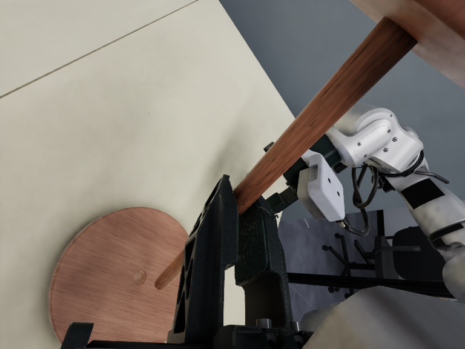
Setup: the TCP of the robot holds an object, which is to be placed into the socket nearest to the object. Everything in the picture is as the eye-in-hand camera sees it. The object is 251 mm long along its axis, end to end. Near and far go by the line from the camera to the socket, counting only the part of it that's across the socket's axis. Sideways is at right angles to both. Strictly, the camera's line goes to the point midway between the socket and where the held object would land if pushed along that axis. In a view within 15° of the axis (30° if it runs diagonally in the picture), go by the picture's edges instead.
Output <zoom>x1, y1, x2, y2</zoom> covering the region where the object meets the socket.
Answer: <zoom>100, 240, 200, 340</zoom>
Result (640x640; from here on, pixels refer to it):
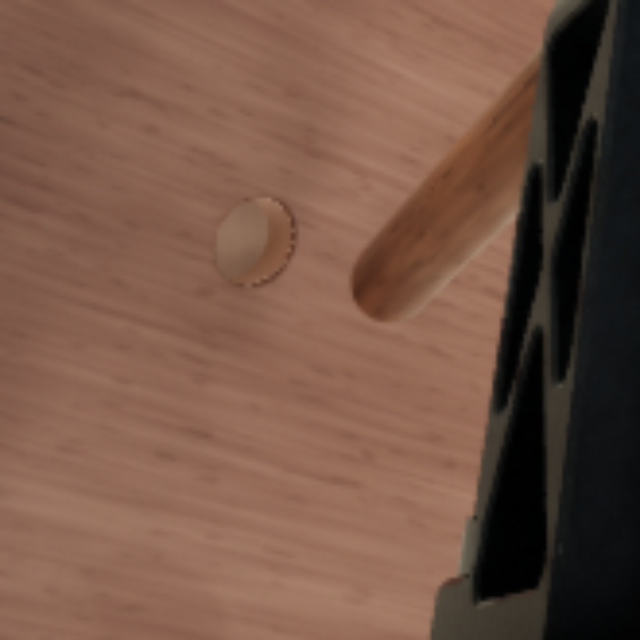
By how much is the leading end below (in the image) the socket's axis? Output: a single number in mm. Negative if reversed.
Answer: 2
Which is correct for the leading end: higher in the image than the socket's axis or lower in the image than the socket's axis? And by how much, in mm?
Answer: Lower, 2 mm
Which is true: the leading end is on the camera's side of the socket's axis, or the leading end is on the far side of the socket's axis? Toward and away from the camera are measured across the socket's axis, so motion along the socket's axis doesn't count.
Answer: Far side
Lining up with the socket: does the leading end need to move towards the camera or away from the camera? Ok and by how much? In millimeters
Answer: Towards, 7 mm
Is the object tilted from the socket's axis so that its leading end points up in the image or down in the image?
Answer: Down
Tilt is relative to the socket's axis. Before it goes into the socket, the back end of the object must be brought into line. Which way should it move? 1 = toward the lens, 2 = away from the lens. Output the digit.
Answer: 2
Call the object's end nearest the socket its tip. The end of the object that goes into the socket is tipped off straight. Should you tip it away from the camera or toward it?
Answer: toward
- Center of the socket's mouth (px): (256, 241)
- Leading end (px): (390, 280)
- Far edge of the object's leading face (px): (431, 282)
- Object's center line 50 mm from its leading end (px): (505, 160)
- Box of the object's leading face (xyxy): [349, 237, 431, 324]
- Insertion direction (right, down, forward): [-0.70, 0.23, 0.67]
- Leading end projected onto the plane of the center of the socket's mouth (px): (290, 262)
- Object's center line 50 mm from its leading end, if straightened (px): (589, 315)
